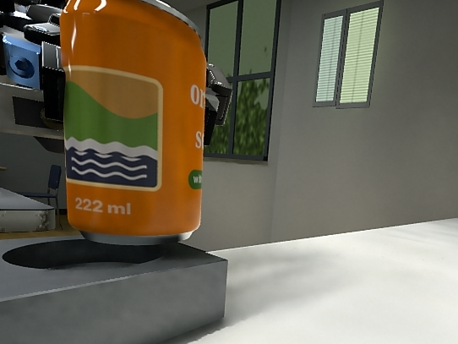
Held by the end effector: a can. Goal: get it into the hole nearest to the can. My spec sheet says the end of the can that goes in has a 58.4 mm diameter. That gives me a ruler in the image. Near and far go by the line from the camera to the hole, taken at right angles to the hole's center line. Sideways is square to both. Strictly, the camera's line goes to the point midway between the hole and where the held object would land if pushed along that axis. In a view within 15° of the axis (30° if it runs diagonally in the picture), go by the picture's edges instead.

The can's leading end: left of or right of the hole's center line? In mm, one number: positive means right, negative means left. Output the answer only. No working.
19.0
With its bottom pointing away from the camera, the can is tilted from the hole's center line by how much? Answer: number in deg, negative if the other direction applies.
1
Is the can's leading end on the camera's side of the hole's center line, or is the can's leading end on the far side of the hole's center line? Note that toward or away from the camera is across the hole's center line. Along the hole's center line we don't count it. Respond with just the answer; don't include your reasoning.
far side
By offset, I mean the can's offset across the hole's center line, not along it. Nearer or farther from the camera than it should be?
farther
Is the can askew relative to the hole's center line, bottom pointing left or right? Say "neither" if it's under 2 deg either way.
neither
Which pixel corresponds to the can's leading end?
(140, 235)
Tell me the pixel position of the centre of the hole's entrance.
(94, 251)
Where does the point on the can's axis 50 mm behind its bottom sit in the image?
(140, 138)
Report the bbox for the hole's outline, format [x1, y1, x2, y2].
[2, 238, 165, 269]
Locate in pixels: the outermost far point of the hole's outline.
(98, 238)
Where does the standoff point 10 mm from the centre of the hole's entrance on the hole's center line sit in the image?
(94, 230)
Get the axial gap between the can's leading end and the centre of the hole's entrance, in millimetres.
6.0 mm
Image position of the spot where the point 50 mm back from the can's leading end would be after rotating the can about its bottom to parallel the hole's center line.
(142, 139)
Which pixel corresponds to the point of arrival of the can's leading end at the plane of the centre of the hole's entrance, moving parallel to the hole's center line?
(140, 246)
